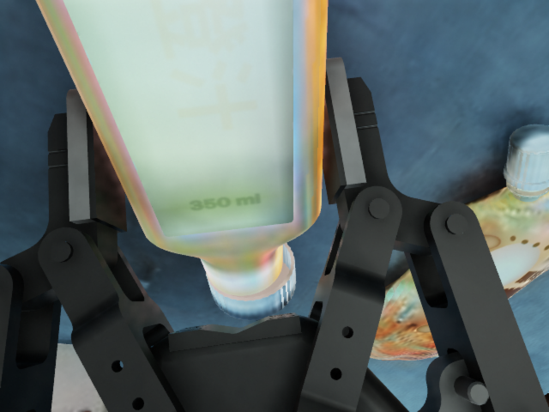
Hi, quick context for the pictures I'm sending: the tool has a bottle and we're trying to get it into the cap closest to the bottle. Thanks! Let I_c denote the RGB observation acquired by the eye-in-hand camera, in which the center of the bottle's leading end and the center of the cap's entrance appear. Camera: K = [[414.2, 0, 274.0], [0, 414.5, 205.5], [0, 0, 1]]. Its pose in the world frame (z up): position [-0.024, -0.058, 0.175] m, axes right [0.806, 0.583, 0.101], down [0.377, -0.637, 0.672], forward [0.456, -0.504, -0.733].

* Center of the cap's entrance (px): [250, 263]
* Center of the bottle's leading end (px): [244, 261]
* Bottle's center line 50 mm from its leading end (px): [227, 177]
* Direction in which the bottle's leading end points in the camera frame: [0.06, 0.68, 0.73]
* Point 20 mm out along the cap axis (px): [244, 232]
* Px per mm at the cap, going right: 2.2
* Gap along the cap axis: 8.1 mm
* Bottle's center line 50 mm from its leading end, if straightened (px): [226, 170]
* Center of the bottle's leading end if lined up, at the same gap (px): [248, 251]
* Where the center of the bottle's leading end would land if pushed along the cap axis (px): [246, 273]
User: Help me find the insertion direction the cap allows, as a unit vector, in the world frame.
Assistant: [0.64, -0.77, 0.00]
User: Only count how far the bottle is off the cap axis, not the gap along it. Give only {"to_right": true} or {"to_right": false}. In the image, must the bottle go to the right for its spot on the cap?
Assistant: {"to_right": true}
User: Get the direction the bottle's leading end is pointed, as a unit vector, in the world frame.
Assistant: [0.64, -0.77, -0.08]
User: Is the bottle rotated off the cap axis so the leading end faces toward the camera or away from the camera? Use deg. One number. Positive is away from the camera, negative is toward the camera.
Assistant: 4.4
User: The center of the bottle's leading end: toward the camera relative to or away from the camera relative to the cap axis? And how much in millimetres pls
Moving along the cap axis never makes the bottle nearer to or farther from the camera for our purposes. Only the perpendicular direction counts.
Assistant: Toward, 5.6 mm
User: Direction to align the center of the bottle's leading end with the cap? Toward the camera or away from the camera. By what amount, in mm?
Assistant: Away, 5.6 mm
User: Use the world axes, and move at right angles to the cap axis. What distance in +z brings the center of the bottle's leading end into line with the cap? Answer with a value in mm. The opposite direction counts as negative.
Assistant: -5.7
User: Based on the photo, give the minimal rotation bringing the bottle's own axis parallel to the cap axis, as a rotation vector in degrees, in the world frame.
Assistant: [-3, -3, 0]
